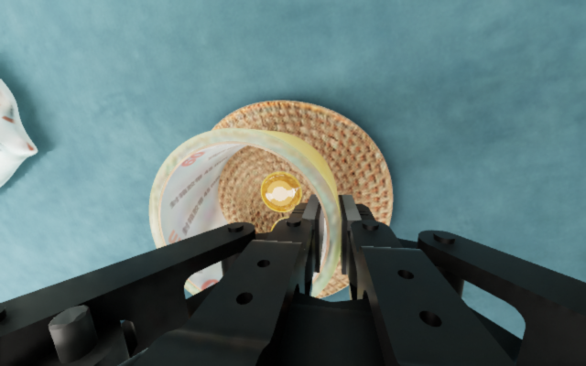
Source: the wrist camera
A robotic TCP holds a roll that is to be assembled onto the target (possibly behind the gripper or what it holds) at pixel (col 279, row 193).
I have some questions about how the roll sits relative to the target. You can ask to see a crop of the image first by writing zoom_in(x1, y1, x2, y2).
zoom_in(190, 80, 380, 270)
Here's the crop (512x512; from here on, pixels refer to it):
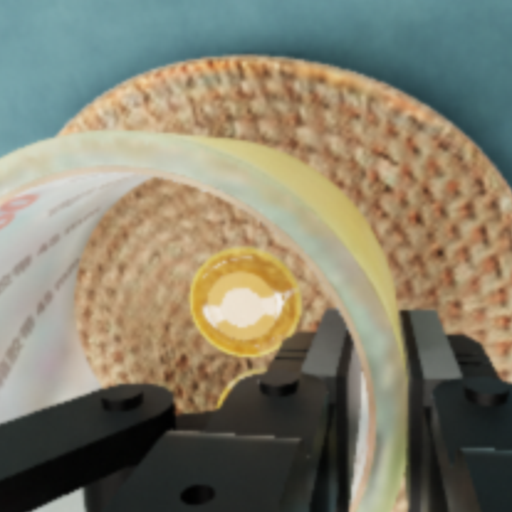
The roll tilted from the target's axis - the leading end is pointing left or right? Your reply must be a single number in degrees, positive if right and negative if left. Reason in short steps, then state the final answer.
Leading end at (216, 319)
30 mm back along its center line: (176, 362)
If it were straight, that would be at (176, 362)
The difference has a component of 0.3 px right
At about 4.75 px/mm, that's 0.3 / 4.75 = 0.1 mm
Its back end leans asin(0.1 / 30) = 0° that way
Final answer: 0
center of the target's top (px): (241, 306)
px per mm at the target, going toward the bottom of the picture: 3.7
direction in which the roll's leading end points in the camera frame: [0.17, -0.22, 0.96]
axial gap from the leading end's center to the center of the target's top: 6.1 mm
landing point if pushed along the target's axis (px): (223, 312)
